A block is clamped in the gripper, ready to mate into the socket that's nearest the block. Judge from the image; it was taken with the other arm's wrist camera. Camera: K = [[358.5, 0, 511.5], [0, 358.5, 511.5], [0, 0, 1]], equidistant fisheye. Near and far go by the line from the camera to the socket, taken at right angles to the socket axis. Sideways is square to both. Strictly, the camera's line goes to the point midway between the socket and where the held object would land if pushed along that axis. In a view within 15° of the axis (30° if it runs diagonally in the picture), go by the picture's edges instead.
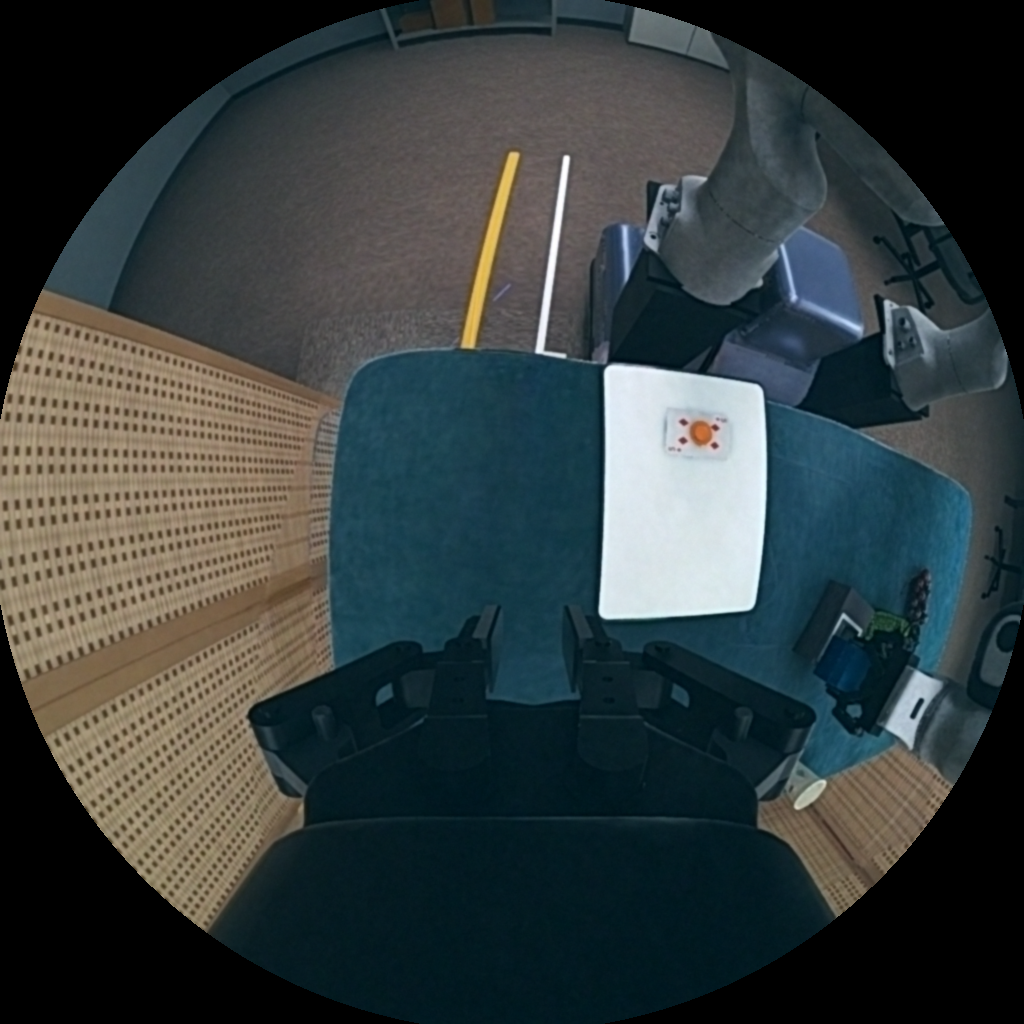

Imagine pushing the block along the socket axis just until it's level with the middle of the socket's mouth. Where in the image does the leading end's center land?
(830, 657)
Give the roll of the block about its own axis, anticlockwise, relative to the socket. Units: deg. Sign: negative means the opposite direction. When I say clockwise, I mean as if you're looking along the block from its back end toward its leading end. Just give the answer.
3.2
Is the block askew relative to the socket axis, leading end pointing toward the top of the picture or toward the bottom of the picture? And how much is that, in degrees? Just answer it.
down, 1.8 degrees
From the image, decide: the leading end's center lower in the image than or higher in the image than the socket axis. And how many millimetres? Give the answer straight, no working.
lower, 23.8 mm
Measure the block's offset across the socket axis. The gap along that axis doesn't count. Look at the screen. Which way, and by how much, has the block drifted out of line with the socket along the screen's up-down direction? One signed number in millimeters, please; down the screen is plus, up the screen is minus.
+23.8 mm
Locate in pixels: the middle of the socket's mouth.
(841, 645)
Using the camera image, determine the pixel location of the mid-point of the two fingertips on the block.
(841, 663)
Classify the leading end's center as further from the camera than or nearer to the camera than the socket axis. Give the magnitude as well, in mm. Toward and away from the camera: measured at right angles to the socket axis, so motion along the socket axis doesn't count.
Can't tell exactly from this view: probably between 15.0 mm nearer and 1.0 mm nearer. I'd look again from closer, or from another side.
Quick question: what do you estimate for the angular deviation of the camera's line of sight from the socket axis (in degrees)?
55.8 degrees
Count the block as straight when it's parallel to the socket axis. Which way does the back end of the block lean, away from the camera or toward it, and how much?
Toward the camera, 8.3 degrees.
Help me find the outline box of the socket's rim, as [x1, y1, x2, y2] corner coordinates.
[820, 617, 859, 670]
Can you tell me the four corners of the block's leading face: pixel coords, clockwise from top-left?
(832, 633), (853, 646), (834, 683), (812, 672)
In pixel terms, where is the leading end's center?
(833, 659)
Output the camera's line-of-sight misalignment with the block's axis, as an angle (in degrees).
47.6 degrees
